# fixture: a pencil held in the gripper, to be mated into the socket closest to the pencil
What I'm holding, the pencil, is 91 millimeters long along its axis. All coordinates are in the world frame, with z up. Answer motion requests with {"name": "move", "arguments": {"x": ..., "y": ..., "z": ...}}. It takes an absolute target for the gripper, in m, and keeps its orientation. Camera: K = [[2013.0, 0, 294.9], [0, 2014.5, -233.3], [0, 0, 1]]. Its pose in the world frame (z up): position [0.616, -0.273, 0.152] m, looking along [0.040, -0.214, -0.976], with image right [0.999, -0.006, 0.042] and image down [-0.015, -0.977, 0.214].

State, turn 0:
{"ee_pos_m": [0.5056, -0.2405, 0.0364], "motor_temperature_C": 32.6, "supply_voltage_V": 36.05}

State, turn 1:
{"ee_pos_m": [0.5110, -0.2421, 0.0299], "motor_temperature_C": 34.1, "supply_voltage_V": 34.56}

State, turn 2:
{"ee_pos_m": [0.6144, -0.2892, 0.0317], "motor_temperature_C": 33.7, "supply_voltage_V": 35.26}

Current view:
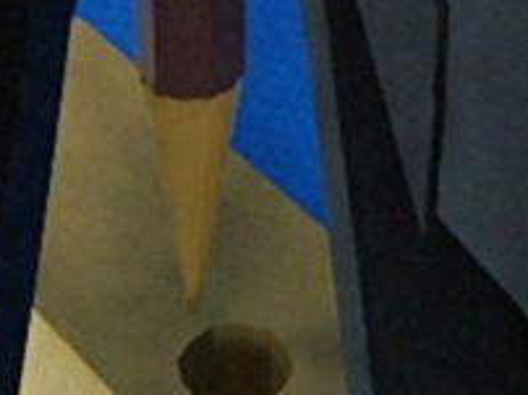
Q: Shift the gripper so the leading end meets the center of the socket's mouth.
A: {"name": "move", "arguments": {"x": 0.6172, "y": -0.2926, "z": 0.0329}}
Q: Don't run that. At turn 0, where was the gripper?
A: [0.5056, -0.2405, 0.0364]
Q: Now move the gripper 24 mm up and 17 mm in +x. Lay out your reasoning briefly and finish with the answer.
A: Now at [0.6144, -0.2892, 0.0317]
Move by [0.0170, 0.0000, 0.0240]
x: 0.6144 + 0.0170 = 0.6314
y: -0.2892 + 0.0000 = -0.2892
z: 0.0317 + 0.0240 = 0.0557
Answer: {"name": "move", "arguments": {"x": 0.6314, "y": -0.2892, "z": 0.0557}}
